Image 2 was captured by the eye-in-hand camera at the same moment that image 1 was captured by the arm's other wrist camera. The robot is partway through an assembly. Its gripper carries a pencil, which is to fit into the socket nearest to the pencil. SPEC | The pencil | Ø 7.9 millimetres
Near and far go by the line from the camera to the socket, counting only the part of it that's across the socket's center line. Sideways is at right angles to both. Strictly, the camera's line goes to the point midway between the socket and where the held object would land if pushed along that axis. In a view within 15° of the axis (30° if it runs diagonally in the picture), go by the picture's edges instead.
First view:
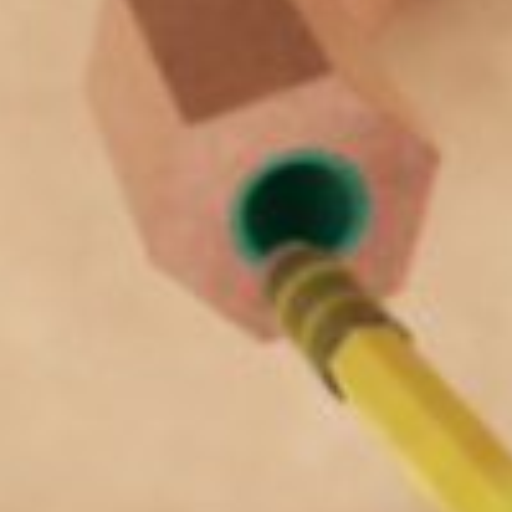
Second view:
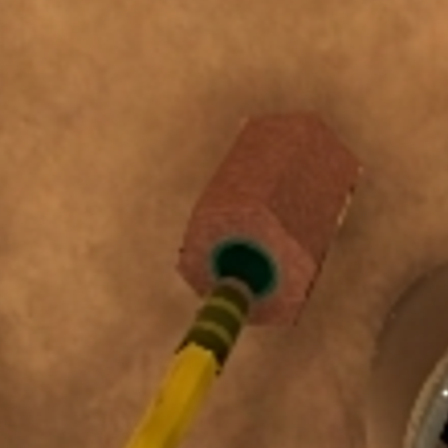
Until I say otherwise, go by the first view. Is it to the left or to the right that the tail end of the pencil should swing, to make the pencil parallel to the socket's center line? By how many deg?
left, 8°
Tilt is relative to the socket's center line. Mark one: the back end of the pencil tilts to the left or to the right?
right
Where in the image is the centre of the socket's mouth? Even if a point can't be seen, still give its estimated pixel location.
(298,212)
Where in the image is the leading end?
(288,269)
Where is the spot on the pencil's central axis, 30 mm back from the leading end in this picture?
(432,434)
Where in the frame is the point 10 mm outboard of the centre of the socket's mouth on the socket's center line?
(326,265)
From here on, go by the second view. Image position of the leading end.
(236,288)
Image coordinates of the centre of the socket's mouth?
(244,269)
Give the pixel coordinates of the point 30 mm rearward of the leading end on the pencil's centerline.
(169,415)
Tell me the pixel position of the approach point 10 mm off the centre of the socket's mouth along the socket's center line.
(227,300)
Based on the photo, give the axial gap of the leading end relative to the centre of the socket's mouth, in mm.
9.8 mm
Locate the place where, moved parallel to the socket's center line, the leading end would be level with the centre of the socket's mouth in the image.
(252,257)
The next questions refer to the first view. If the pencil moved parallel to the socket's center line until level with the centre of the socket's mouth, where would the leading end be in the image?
(263,217)
